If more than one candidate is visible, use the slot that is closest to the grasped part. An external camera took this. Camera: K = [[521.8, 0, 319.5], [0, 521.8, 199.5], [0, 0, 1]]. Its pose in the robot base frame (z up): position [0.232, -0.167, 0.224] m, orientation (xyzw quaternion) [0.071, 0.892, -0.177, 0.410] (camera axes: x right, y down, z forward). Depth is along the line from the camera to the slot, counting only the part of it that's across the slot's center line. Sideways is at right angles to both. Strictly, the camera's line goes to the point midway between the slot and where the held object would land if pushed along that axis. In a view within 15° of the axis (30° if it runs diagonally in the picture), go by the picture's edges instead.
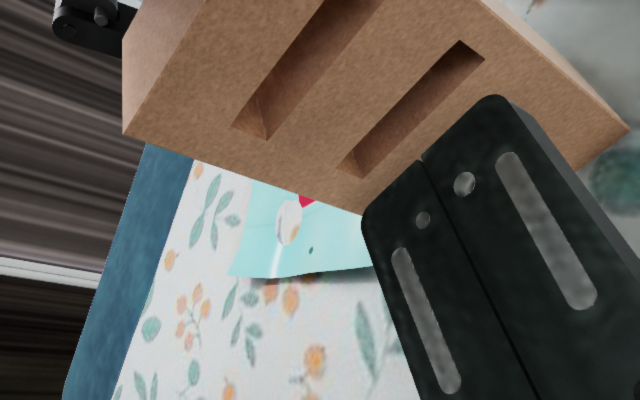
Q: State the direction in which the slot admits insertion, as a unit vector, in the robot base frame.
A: [0.39, -0.92, 0.00]

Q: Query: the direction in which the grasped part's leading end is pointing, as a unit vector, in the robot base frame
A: [0.39, -0.92, -0.01]

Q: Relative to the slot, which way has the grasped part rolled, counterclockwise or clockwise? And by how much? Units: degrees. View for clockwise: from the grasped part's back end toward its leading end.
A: 1.4 degrees counterclockwise

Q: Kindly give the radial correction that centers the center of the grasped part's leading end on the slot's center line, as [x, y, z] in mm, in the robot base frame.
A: [1.7, 0.7, -2.1]

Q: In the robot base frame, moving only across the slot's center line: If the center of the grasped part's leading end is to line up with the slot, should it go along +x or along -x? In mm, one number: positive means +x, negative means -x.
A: 1.7

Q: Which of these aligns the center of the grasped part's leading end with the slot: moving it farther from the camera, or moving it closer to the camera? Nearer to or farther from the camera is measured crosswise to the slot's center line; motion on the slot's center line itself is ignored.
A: farther

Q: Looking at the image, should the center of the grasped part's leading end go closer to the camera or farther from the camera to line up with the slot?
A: farther
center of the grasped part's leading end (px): (433, 163)
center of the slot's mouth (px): (405, 116)
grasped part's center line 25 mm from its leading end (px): (465, 226)
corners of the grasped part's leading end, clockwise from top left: (361, 211), (487, 91), (515, 108), (389, 221)
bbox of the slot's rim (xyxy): [334, 38, 485, 179]
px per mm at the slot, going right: 3.0
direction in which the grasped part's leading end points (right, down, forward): [-0.23, -0.75, 0.62]
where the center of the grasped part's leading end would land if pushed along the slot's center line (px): (405, 110)
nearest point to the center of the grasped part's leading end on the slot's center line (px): (433, 169)
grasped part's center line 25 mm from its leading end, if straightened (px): (466, 225)
